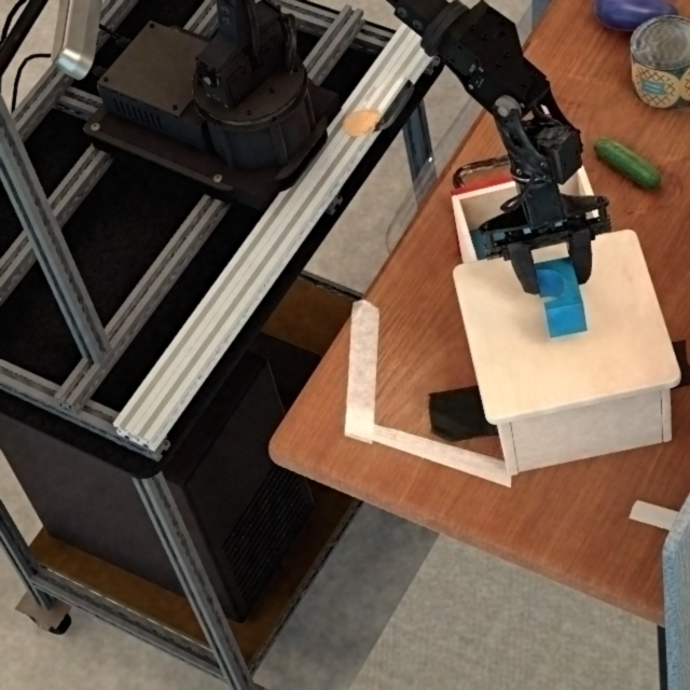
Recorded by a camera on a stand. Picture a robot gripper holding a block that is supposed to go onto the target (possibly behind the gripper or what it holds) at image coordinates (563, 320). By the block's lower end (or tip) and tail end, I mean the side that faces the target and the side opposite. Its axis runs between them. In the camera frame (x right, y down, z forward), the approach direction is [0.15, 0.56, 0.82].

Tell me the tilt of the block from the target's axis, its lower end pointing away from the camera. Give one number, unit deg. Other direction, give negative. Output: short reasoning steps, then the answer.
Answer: Lower end at [562, 310]
20 mm back along its center line: [559, 291]
If it were straight, that would be at [561, 295]
The difference has a component of 5.6 px away from the camera
At about 1.06 px/mm, that's 5.6 / 1.06 = 5.3 mm
Its tail end leans asin(5.3 / 20) = 15° that way, so its lower end points toward the camera
So: -15
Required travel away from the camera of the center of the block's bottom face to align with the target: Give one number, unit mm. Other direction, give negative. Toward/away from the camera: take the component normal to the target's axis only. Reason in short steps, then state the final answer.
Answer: Lower end at [562, 310], target at [563, 320]
Gap along the axis ≈ 15.1 mm
Pushed straight on, it lands at [563, 321]
Its miss has a component of 1.2 px toward the camera
Scale that way ≈ 1.05 px/mm
Offset = 1.2 / 1.05 = 1.1 mm
So: 1.1
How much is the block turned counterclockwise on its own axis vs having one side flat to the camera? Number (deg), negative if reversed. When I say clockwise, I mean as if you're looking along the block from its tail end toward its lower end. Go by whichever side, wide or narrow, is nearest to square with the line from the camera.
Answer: 4
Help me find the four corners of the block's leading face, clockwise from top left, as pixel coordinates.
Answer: [538, 291], [574, 283], [587, 331], [550, 338]
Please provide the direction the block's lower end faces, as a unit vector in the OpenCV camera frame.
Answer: [0.19, 0.75, 0.63]
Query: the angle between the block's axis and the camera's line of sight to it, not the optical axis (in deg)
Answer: 51
